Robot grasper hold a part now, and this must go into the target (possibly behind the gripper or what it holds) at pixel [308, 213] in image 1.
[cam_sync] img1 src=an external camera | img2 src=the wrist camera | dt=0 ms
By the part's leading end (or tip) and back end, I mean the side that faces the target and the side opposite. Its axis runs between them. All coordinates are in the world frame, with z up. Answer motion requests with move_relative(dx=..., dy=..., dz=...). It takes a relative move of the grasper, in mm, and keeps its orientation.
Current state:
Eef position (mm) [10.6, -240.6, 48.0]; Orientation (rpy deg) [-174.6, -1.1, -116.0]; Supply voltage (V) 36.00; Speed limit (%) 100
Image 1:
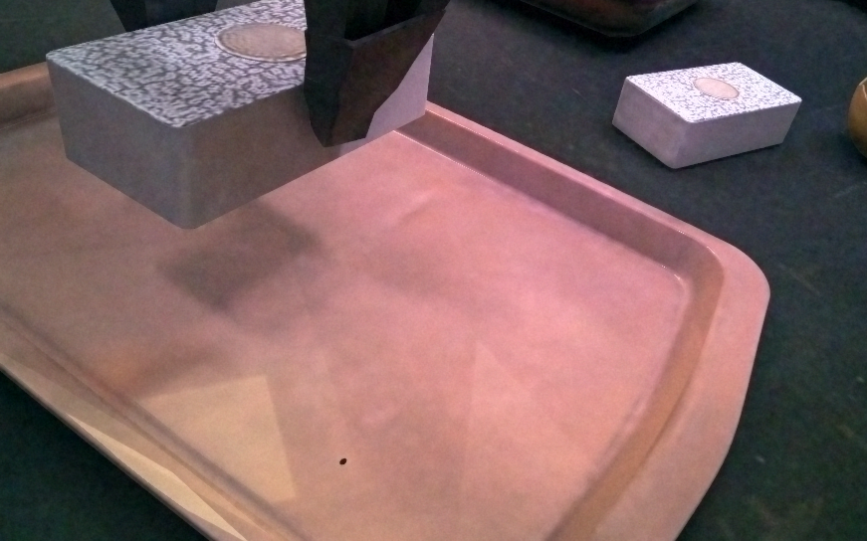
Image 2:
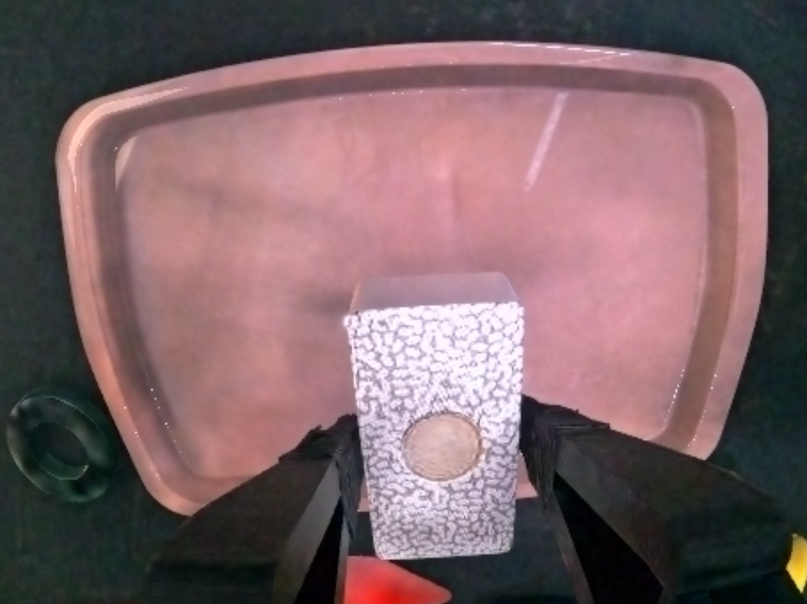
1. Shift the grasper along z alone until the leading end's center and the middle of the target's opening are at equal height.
move_relative(dx=0.0, dy=0.0, dz=-31.3)

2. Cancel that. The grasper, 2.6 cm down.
move_relative(dx=0.0, dy=0.0, dz=-26.0)
